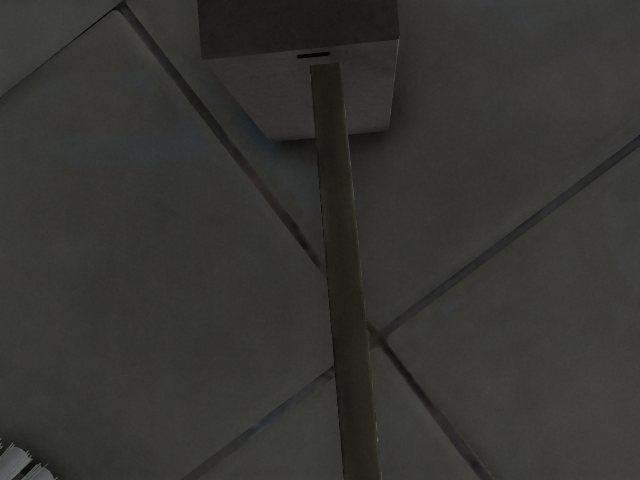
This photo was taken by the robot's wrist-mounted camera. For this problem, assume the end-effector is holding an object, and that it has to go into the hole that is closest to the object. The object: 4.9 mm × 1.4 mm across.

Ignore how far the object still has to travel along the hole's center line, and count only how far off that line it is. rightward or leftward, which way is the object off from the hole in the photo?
rightward
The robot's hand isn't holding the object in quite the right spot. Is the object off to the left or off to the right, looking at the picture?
It's off to the right.
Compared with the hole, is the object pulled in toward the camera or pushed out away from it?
Pulled in
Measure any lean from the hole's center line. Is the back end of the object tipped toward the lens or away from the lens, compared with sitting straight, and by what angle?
Toward the lens, 14°
